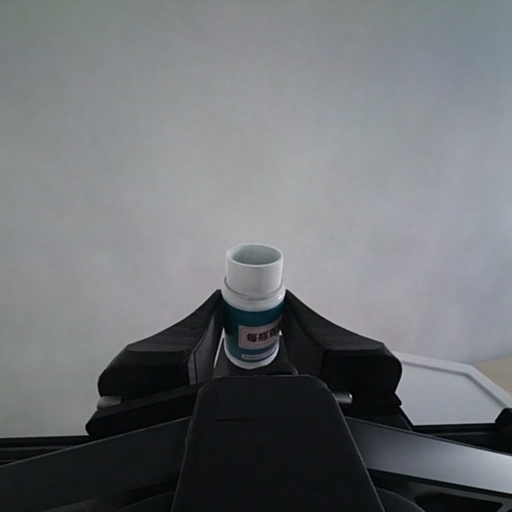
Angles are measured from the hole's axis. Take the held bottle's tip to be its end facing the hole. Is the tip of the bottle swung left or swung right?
It's swung left.
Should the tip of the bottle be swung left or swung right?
It should be swung right.
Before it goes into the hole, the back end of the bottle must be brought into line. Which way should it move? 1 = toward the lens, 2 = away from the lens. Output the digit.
1
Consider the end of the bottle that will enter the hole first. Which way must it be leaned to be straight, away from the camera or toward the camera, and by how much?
Away from the camera, 6°
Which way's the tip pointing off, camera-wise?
Toward the camera.
